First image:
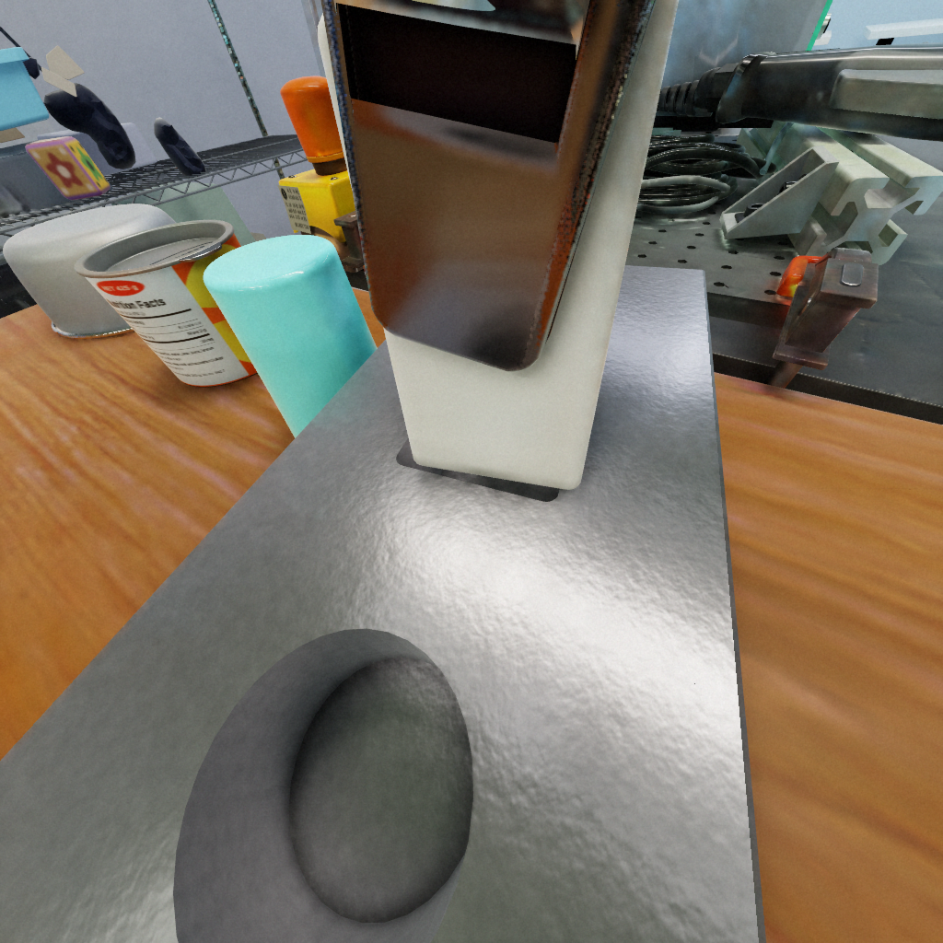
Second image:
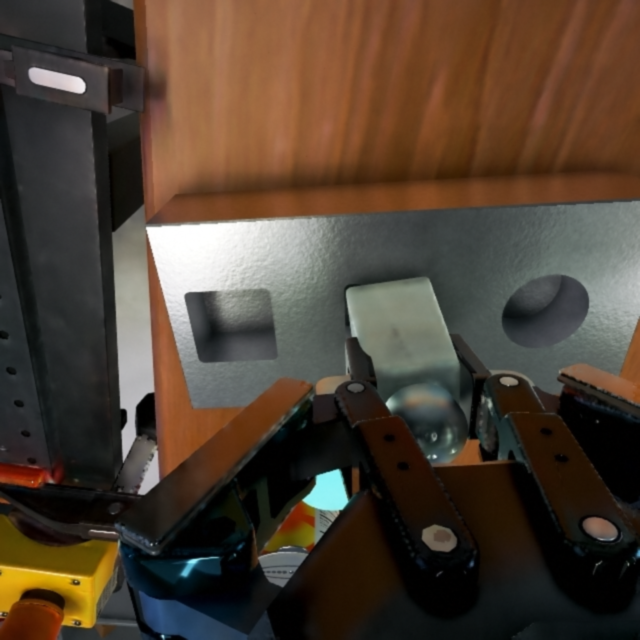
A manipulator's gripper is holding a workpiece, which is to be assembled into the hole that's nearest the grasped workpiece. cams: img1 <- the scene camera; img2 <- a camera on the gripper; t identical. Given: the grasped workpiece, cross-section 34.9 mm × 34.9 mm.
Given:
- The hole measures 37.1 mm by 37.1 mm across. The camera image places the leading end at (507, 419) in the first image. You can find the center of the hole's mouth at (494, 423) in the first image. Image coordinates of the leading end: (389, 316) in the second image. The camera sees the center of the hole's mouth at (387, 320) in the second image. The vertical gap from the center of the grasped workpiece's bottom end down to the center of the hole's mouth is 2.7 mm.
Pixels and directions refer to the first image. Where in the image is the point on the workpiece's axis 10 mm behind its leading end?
(507, 385)

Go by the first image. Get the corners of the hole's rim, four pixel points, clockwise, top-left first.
(453, 367), (585, 388), (555, 504), (391, 462)

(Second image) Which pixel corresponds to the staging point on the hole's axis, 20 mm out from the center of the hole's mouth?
(393, 345)

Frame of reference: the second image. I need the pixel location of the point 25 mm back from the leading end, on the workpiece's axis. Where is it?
(399, 349)

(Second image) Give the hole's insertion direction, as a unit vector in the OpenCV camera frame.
[0.00, -0.51, 0.86]

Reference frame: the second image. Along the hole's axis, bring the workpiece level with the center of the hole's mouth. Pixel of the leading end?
(389, 313)

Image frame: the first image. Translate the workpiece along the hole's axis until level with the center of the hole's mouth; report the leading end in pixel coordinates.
(507, 427)

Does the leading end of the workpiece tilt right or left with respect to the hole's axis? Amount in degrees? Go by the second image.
1 degree left

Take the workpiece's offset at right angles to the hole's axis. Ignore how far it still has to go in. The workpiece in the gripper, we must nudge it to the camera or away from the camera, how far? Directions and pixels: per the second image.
Away from the camera, 3.0 mm.

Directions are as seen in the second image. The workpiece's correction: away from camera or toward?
Away from the camera.

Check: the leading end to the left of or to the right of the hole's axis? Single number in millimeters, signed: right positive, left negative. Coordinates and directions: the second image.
1.5

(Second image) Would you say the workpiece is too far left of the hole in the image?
No

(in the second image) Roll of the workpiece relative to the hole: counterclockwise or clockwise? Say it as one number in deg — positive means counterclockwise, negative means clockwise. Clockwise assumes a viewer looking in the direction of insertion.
5

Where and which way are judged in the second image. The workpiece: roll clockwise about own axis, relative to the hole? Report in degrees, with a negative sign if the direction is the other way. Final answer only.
-5

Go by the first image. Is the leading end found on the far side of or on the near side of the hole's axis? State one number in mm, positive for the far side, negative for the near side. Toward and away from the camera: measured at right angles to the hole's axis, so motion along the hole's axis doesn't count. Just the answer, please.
-1.7

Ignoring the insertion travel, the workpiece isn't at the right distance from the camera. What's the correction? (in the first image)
Move it farther from the camera.
